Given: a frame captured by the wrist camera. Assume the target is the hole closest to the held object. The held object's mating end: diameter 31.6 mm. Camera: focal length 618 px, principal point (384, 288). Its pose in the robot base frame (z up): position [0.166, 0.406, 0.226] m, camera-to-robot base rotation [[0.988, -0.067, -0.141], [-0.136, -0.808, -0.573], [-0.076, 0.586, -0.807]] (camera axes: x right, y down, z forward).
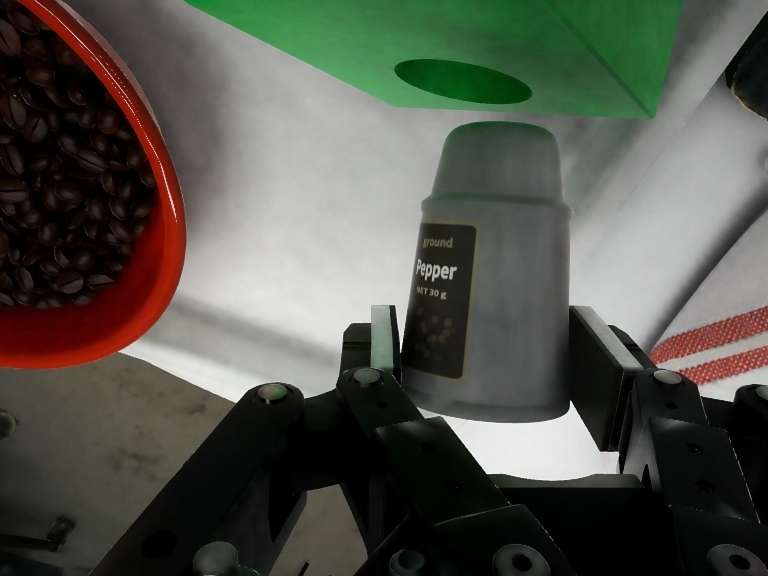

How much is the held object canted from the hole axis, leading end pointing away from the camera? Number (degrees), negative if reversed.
-1.2

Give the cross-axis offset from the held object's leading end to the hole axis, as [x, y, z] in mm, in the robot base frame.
[-12.0, 2.5, -2.5]

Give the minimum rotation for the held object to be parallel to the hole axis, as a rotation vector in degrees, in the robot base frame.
[-1, -4, -7]

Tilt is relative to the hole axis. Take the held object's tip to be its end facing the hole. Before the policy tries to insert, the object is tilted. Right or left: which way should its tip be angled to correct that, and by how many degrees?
Right, 7.7 degrees

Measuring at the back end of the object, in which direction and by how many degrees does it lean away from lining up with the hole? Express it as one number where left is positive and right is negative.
-7.7°

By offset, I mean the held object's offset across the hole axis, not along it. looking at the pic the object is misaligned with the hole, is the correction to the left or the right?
to the left

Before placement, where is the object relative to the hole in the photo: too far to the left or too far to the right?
It's too far to the right.

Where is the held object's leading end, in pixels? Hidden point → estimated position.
(502, 128)

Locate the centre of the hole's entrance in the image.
(462, 83)

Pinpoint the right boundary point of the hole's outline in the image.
(531, 96)

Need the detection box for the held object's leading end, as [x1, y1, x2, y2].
[452, 118, 553, 136]

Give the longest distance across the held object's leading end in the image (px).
101

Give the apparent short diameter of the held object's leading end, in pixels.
18

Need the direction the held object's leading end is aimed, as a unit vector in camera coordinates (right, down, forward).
[0.07, -0.99, -0.09]

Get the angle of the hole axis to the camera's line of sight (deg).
75.5

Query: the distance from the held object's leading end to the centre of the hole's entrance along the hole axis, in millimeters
9.5

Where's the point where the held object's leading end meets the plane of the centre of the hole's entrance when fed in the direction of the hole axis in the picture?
(510, 91)

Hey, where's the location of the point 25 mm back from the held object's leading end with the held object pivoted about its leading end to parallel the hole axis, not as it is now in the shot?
(481, 223)

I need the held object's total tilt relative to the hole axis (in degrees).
7.8
